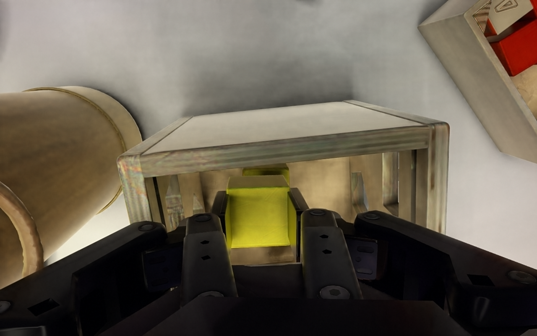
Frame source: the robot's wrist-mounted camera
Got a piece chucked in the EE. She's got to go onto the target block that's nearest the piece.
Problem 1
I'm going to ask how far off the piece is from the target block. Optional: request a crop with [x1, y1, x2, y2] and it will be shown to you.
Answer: [200, 140, 320, 260]
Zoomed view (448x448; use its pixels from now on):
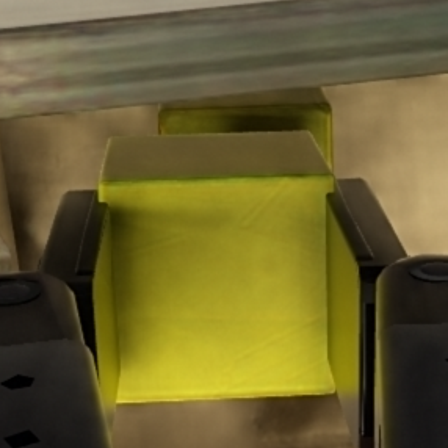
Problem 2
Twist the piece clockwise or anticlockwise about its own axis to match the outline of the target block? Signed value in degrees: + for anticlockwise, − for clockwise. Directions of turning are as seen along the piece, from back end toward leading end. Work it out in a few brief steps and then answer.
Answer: Across its leading end, its midline runs from [111, 233] to [311, 226]
Matched to the target block, that would run from [111, 234] to [311, 224]
So it's rolled about 1° clockwise
So: 1
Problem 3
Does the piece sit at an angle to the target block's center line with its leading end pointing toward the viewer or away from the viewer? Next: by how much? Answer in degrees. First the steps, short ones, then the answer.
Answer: If it were straight, the piece would be seen about 20° from end-on
It's seen about 16° from end-on
Its back end leans 20 - 16 = 4° toward the viewer, so its leading end points away from the viewer
So: Away, 4°
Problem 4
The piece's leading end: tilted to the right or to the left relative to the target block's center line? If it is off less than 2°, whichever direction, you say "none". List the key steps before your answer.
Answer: Leading end at [212, 229]
20 mm back along its center line: [217, 271]
If it were straight, that would be at [215, 282]
The difference has a component of 3.3 px to the right
At about 7.62 px/mm, that's 3.3 / 7.62 = 0.4 mm
Its back end leans asin(0.4 / 20) = 1° that way, so its leading end points to the left
So: none
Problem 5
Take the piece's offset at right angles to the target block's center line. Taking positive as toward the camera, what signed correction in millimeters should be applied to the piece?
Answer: -4.2 mm
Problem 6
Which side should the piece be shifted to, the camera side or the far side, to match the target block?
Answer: The far side, 4.2 mm.
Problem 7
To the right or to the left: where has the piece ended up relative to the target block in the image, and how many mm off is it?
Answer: To the left, 6.2 mm
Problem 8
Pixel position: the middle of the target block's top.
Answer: [248, 190]
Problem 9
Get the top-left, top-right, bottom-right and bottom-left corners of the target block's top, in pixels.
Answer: [156, 111], [333, 104], [335, 266], [165, 275]
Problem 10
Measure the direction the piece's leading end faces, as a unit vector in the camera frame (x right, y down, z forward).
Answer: [-0.07, -0.18, 0.98]
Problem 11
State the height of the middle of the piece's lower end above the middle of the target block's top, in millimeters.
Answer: 28.1 mm
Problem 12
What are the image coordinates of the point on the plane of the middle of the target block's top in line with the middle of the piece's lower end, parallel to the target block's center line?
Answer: [208, 170]
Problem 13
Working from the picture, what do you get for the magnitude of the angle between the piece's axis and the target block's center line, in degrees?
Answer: 5°
